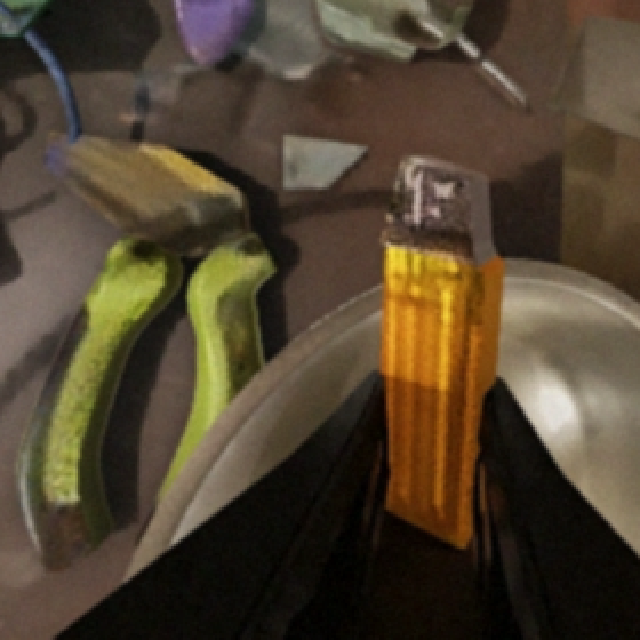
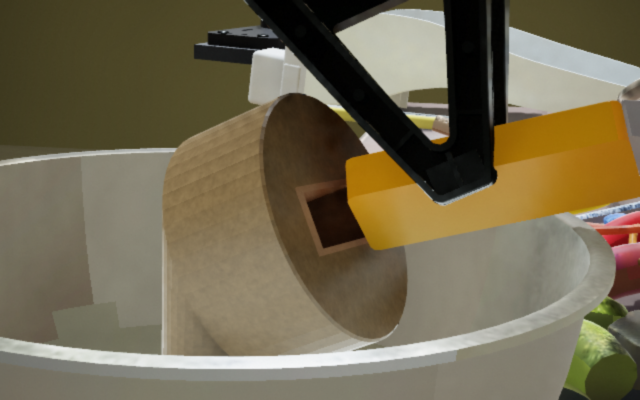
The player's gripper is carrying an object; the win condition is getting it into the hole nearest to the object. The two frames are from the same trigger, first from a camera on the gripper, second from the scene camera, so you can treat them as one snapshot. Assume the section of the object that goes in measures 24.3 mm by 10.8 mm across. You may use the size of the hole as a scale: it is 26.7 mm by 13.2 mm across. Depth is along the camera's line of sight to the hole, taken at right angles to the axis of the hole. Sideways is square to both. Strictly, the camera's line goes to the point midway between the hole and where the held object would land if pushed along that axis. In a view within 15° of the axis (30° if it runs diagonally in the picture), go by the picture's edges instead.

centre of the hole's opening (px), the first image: (437,519)
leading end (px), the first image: (428,509)
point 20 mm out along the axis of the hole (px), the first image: (464,456)
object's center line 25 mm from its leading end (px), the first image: (436,414)
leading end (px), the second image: (356,207)
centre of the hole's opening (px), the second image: (339,214)
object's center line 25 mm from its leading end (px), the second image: (461,183)
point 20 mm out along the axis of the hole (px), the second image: (414,184)
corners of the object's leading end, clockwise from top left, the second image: (339,162), (370,212), (373,251), (341,202)
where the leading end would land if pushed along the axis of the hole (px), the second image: (346,212)
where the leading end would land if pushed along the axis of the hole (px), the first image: (424,518)
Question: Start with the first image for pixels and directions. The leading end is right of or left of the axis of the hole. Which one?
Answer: left
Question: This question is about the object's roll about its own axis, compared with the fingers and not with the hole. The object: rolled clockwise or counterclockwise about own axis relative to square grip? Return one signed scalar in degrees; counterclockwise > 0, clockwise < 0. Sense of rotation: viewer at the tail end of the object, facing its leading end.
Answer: -26
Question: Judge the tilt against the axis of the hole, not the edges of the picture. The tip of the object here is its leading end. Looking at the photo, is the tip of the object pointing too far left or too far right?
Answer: It's pointing too far right.
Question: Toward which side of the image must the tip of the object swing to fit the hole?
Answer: Left
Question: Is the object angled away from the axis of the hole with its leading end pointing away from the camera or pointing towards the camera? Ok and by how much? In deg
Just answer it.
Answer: 1° towards
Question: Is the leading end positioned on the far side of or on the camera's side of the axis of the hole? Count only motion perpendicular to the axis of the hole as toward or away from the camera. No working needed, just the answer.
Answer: camera's side
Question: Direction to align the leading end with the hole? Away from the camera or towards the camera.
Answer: away
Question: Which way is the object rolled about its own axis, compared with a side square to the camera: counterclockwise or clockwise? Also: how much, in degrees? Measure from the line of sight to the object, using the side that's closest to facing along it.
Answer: 25° clockwise
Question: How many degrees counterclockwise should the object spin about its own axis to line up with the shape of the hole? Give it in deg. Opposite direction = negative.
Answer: 34
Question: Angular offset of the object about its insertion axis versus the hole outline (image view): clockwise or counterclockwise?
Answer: clockwise
